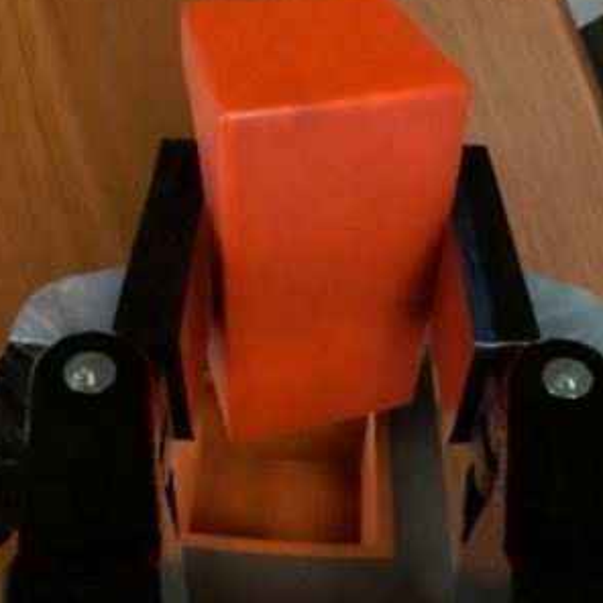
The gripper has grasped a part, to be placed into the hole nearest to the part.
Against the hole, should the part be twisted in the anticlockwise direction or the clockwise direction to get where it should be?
clockwise

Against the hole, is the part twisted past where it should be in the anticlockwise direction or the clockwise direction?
anticlockwise

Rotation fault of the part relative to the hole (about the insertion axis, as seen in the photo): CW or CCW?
CCW

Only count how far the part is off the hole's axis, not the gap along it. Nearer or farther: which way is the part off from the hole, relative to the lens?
Farther

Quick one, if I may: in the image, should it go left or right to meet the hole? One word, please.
left

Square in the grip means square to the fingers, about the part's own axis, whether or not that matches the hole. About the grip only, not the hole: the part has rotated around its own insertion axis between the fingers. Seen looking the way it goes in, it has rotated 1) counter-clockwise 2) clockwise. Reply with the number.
1

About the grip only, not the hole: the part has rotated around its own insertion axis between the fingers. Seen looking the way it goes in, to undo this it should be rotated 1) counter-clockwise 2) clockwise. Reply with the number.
2
